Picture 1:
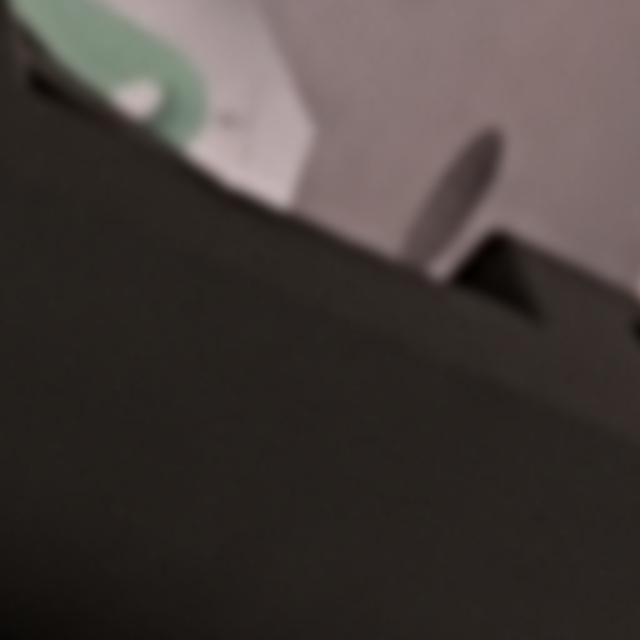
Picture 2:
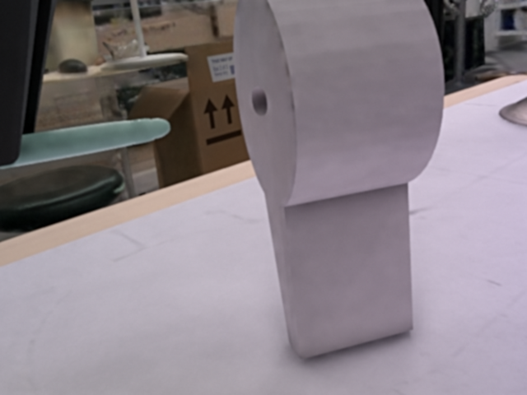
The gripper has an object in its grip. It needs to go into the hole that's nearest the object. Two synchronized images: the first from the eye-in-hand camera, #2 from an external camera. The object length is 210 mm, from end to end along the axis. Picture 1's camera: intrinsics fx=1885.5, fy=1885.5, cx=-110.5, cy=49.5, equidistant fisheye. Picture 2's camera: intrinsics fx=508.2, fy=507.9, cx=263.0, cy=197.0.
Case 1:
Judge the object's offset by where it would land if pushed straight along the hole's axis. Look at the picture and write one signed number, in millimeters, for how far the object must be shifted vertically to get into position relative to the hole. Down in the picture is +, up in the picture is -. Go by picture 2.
-3.4 mm
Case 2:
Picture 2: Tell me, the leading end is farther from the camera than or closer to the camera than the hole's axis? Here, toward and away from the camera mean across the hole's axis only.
Closer
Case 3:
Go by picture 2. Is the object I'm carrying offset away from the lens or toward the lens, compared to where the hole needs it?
It's offset toward the lens.
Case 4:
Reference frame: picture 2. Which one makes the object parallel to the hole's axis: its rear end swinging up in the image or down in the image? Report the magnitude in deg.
Up, 1°
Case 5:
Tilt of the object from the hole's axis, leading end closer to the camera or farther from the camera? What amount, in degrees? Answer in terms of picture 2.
Closer, 1°
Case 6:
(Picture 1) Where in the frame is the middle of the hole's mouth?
(450, 204)
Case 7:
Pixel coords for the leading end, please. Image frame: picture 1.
(200, 129)
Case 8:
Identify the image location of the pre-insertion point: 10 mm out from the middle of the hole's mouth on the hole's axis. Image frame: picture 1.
(379, 173)
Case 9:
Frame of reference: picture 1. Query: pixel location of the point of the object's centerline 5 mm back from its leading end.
(160, 111)
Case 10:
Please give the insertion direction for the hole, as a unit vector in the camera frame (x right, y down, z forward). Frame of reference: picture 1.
[0.89, 0.36, 0.29]
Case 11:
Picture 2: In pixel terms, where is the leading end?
(169, 126)
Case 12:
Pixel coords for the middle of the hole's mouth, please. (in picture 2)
(259, 101)
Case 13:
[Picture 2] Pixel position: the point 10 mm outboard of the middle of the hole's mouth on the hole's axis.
(228, 105)
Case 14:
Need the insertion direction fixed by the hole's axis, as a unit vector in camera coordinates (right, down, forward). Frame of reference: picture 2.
[0.96, -0.18, 0.22]
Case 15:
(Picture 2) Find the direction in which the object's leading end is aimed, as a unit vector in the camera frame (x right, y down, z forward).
[0.96, -0.19, 0.20]
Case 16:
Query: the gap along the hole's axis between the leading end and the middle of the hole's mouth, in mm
29.3 mm
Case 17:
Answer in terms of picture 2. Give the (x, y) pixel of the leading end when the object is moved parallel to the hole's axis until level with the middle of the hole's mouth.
(263, 111)
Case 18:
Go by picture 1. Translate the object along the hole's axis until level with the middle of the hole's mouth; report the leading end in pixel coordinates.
(418, 220)
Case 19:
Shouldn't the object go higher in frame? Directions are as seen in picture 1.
Yes
